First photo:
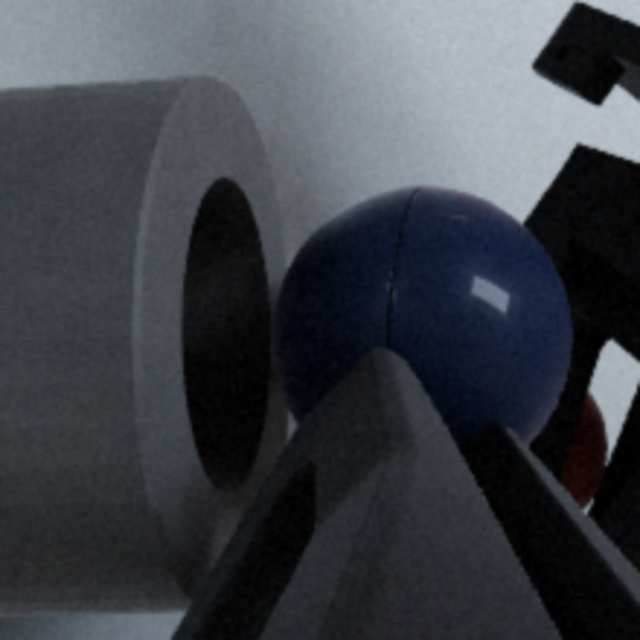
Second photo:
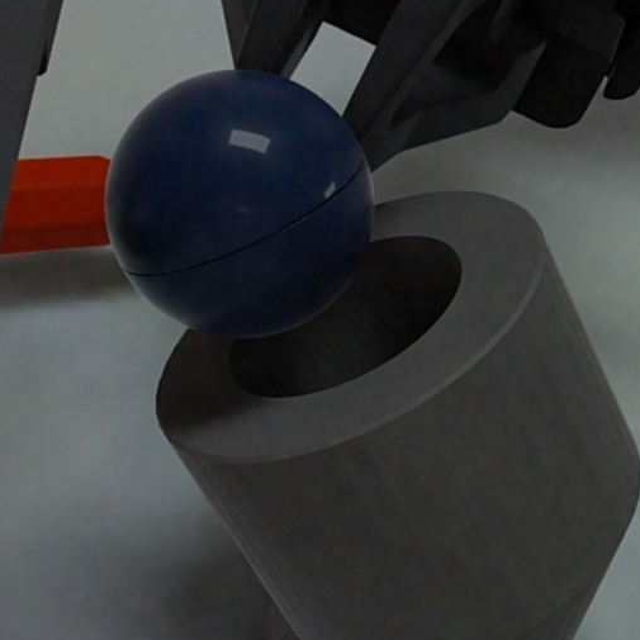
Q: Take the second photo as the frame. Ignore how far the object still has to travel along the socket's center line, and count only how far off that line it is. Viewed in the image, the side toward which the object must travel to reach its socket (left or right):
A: Right
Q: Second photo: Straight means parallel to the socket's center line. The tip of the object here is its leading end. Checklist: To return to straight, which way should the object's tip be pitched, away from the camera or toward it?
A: The tip should be pitched 6° away from the camera.
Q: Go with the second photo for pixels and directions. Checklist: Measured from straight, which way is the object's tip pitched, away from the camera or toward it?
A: The tip is pitched 6° toward the camera.
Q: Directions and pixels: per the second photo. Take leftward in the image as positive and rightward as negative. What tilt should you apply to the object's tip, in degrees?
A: -3°
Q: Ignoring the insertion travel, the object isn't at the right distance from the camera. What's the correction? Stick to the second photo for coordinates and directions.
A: Move it farther from the camera.
